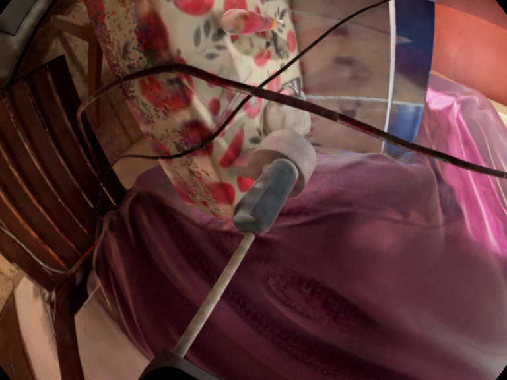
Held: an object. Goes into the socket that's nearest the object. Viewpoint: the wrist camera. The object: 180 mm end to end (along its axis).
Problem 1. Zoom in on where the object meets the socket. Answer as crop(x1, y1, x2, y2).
crop(210, 120, 370, 280)
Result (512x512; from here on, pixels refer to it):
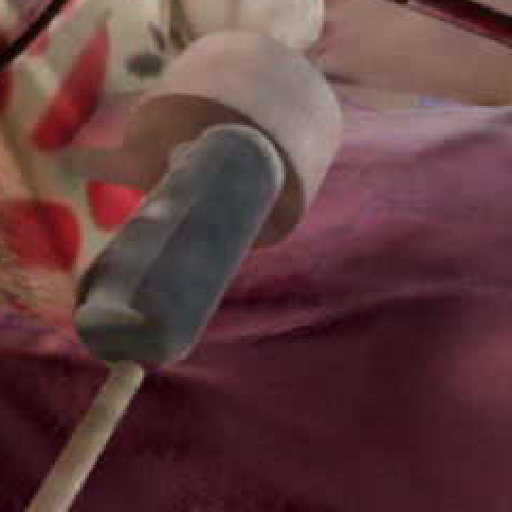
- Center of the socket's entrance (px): (208, 177)
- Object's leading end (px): (243, 158)
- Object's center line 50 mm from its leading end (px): (156, 294)
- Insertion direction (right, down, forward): [0.49, -0.67, 0.55]
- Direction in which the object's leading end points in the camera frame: [0.41, -0.54, 0.73]
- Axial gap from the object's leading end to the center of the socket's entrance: 5 mm
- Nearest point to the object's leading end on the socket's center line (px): (200, 190)
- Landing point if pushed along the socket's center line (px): (251, 145)
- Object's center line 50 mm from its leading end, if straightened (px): (133, 324)
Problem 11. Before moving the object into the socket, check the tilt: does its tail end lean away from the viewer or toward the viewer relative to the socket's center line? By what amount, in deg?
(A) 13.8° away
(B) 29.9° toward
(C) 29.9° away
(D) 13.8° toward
D
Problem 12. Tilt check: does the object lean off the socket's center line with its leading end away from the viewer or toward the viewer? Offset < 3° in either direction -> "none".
Away
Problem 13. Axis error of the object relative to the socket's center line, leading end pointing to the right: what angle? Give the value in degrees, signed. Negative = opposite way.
-0.1
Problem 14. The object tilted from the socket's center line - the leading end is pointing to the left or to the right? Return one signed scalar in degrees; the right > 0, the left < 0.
-0.1
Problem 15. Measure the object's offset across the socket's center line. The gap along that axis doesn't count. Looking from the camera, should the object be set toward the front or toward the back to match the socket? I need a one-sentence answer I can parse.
It should be set toward the back.
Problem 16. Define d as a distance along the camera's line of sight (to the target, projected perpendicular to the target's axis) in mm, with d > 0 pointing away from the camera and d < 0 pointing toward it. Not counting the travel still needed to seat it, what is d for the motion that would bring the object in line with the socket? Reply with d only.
18
